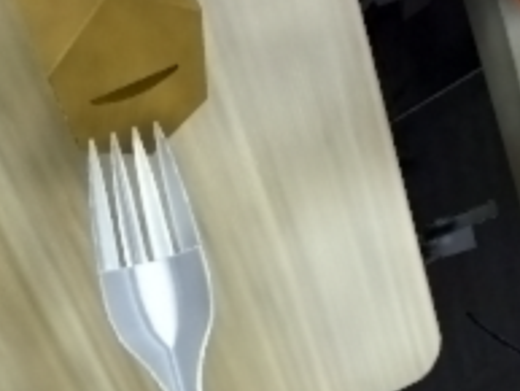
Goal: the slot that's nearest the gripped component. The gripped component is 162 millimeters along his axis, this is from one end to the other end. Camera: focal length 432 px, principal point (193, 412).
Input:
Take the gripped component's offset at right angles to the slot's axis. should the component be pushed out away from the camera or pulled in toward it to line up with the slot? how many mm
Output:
pulled in toward the camera, 4 mm
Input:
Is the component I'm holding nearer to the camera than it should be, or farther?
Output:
It's farther than it should be.
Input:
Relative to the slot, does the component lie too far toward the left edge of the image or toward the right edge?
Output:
It lies too far toward the left edge.
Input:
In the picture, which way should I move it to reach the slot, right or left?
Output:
right
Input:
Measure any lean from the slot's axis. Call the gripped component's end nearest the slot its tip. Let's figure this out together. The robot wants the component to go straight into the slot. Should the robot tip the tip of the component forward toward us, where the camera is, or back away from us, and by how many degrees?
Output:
Back away from us, 5.6 degrees.
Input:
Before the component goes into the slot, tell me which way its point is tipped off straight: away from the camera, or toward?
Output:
Toward
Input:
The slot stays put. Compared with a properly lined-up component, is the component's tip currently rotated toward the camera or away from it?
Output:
The tip is rotated 5.6° toward the camera.
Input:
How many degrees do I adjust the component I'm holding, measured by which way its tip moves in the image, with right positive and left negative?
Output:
-10.5°
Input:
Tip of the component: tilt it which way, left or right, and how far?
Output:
10.5° to the left
